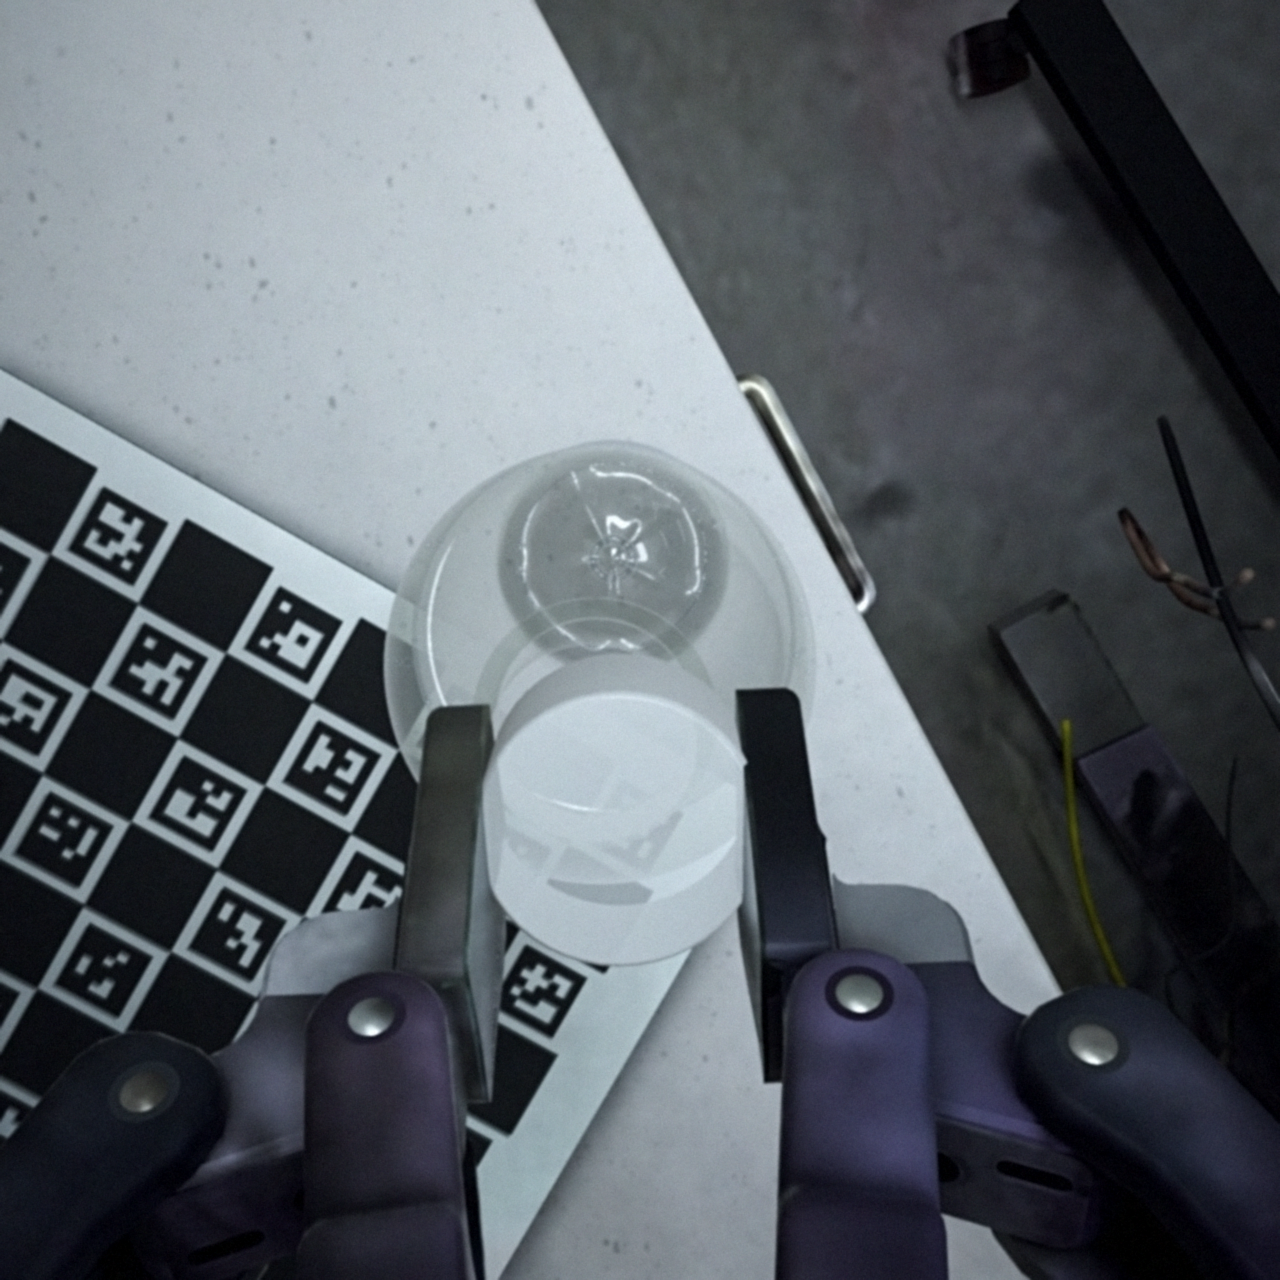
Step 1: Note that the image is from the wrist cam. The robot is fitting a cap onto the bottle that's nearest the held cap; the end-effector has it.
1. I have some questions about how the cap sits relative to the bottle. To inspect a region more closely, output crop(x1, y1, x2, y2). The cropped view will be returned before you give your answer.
crop(360, 510, 890, 1040)
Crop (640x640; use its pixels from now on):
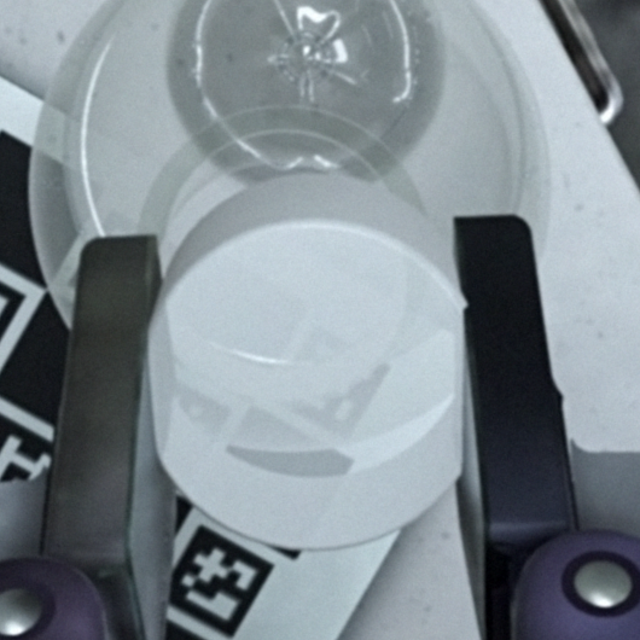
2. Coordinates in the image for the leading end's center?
[314, 328]
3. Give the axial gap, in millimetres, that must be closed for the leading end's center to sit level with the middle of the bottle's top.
Hard to tell from nearly end-on: about 15 to 37 mm. A side view would settle it.
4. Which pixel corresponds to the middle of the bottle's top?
[283, 255]
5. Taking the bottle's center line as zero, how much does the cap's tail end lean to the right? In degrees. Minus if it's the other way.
0
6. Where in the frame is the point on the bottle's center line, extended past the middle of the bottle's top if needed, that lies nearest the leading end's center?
[276, 321]
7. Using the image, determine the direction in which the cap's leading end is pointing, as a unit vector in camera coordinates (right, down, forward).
[-0.01, -0.20, 0.98]
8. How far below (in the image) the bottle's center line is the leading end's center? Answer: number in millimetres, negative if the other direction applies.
1
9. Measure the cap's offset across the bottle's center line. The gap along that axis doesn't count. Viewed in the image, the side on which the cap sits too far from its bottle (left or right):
Right
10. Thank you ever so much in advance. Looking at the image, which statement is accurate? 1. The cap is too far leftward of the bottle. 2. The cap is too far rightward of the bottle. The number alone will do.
2
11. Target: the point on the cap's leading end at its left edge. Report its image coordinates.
[155, 328]
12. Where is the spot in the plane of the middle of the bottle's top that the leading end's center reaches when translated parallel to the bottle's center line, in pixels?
[315, 261]
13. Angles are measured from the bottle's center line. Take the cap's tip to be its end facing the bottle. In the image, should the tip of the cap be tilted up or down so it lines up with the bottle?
down
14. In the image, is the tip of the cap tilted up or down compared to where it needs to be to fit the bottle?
up
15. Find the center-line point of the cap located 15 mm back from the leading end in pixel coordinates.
[313, 379]
